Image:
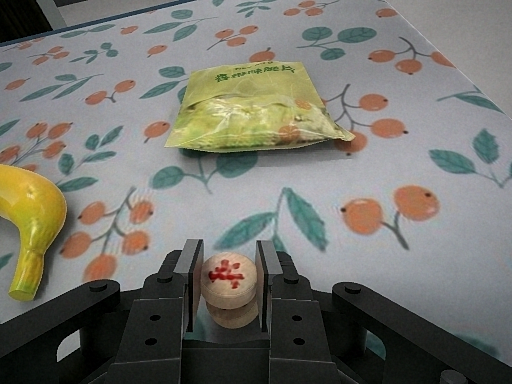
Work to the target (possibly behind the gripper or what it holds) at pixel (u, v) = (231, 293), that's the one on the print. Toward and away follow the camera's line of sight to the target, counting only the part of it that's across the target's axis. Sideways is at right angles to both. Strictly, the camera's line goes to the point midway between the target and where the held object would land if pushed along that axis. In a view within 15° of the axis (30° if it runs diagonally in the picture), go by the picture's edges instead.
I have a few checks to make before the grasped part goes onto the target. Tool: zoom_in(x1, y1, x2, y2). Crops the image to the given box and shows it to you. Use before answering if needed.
zoom_in(170, 240, 270, 340)
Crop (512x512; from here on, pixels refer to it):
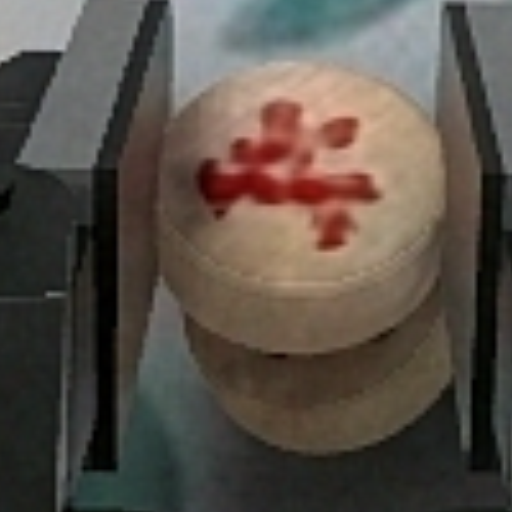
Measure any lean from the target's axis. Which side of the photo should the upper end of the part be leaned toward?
The left.
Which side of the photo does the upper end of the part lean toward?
The right.
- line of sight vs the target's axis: 33°
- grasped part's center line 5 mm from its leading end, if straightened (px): [286, 208]
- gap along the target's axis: 6 mm
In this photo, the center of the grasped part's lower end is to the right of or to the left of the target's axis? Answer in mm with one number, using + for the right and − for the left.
0
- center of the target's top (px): [315, 273]
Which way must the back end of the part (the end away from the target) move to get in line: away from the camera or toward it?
Toward it
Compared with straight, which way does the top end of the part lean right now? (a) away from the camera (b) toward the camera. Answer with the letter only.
a
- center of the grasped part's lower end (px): [301, 239]
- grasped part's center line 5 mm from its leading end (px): [301, 199]
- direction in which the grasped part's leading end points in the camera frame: [-0.06, 0.81, 0.58]
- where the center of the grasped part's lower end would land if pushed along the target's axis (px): [318, 275]
